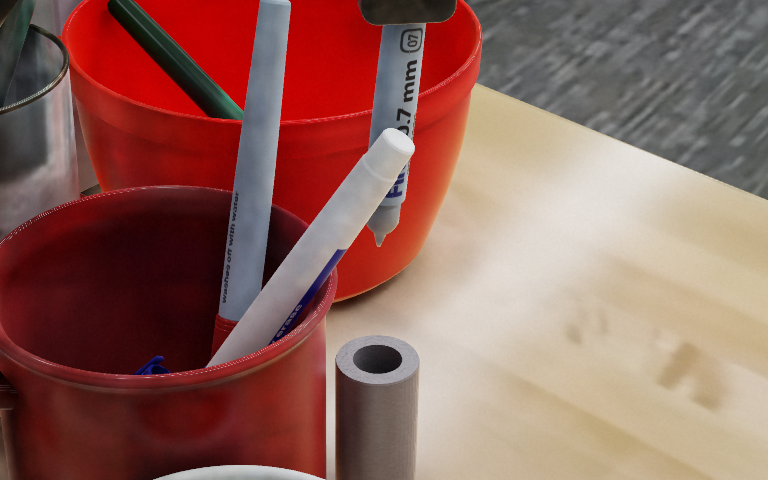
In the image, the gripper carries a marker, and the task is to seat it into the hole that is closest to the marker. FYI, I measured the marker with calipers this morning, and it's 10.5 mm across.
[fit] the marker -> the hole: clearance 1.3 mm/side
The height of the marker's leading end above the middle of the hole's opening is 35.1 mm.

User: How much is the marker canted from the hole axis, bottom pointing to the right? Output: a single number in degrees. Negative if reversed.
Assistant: -4.7
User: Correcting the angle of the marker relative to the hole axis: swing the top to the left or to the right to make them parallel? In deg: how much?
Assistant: 4.7° left
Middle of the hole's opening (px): (377, 359)
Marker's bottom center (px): (378, 245)
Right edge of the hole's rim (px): (402, 359)
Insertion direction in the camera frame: [-0.02, 0.85, 0.52]
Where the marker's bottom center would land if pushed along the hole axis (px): (376, 358)
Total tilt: 4.8°
